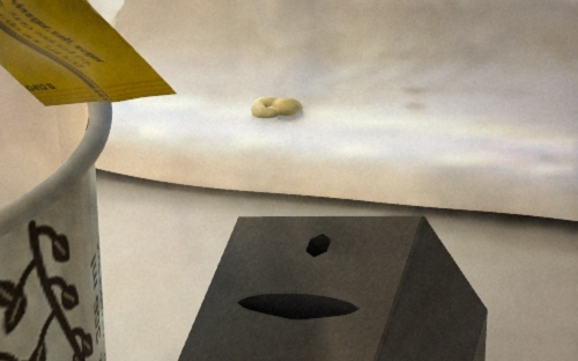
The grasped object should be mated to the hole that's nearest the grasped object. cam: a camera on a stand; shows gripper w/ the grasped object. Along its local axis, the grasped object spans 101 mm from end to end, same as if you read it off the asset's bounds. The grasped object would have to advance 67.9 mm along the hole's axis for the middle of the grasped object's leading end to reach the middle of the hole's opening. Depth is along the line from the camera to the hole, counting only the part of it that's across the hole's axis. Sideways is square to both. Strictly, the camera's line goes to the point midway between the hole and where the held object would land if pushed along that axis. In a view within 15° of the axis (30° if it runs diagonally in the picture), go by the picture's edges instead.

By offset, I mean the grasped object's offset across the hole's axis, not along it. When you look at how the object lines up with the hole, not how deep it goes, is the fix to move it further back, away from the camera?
Yes
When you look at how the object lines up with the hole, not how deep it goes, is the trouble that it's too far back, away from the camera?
No
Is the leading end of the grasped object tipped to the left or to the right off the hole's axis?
Right
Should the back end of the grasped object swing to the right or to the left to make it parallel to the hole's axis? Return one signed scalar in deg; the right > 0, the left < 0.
3
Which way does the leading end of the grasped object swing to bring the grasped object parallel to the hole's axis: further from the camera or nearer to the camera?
Nearer
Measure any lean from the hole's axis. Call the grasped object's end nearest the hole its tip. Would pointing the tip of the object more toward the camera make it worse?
No
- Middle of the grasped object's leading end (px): (107, 101)
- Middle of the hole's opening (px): (295, 306)
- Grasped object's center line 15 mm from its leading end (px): (48, 44)
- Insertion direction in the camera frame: [0.52, 0.57, 0.64]
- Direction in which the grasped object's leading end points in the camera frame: [0.54, 0.50, 0.68]
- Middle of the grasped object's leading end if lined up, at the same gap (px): (102, 90)
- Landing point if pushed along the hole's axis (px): (301, 318)
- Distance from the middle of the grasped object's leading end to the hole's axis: 4 mm
